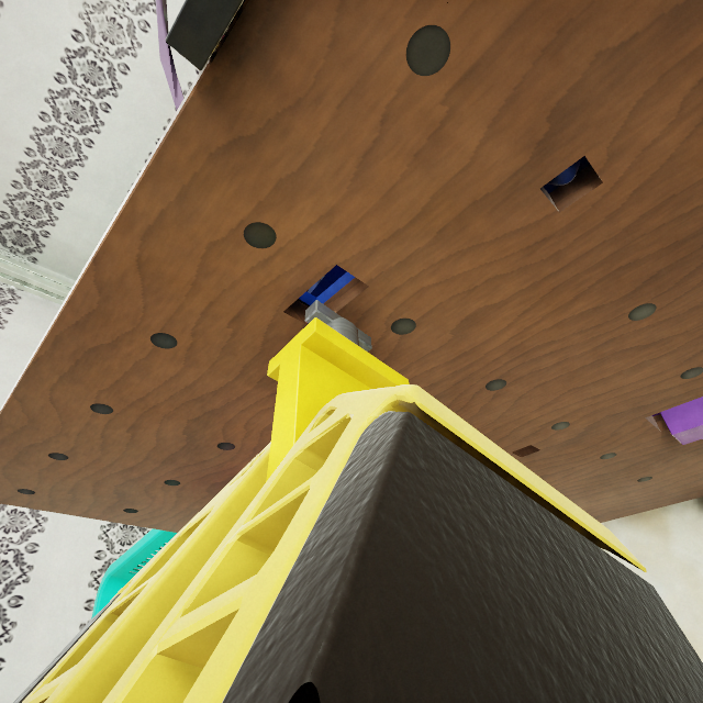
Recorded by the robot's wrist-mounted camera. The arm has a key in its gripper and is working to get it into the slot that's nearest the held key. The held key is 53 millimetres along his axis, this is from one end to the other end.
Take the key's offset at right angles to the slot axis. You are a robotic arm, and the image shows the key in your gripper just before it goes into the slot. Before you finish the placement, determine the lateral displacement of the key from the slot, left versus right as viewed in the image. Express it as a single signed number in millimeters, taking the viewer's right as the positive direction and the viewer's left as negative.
+3 mm
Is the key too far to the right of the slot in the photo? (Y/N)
Y
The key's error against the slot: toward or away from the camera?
Away
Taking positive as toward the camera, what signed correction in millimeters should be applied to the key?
+4 mm
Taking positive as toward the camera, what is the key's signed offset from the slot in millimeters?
-4 mm
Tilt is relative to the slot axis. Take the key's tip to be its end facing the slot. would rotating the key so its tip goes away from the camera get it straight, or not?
no
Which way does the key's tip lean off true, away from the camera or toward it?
Away
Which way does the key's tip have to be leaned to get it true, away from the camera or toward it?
Toward
